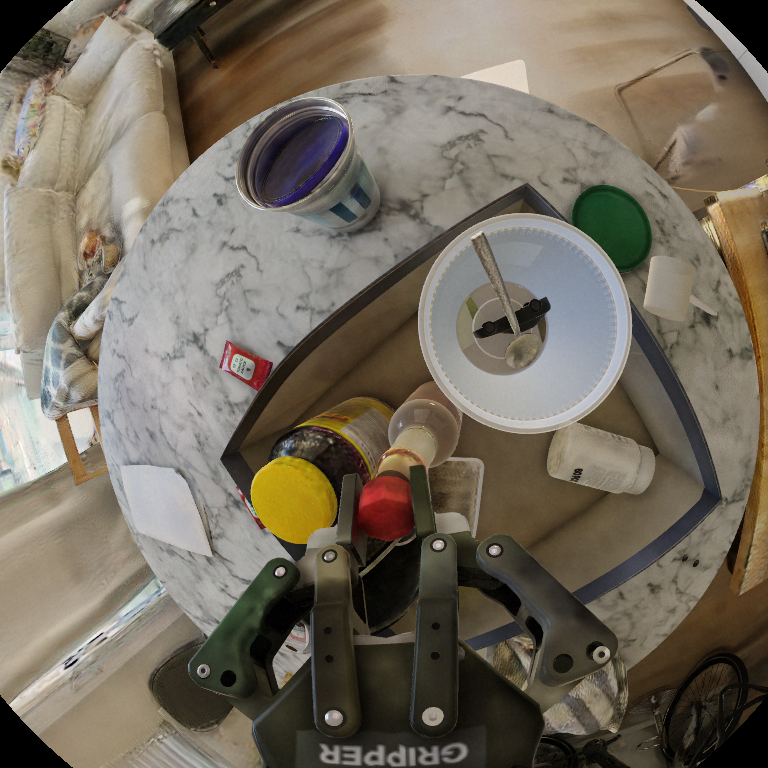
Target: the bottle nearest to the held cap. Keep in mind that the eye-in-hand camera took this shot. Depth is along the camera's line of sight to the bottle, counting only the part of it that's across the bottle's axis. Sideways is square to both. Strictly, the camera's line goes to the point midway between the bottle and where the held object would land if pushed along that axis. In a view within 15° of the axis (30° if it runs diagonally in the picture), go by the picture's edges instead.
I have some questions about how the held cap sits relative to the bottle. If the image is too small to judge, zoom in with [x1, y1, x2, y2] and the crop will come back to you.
[340, 440, 440, 540]
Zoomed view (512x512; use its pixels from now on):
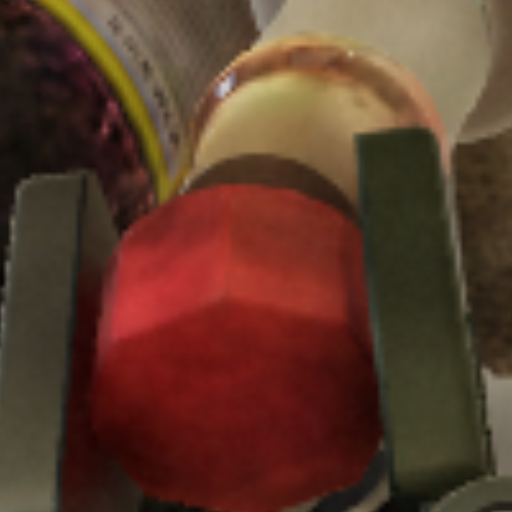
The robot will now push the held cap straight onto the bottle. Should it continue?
Not yet. Tilt the held cap's rear end 18 degrees left and 7 degrees closer to the camera, pivoting on its leading end. Then guide it straight on.
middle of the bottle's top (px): (267, 245)
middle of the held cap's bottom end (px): (245, 297)
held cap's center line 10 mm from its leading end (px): (242, 377)
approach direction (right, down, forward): [0.26, -0.15, 0.95]
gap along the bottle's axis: 9.6 mm
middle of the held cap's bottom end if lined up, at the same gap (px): (239, 293)
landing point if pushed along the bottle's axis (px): (272, 249)
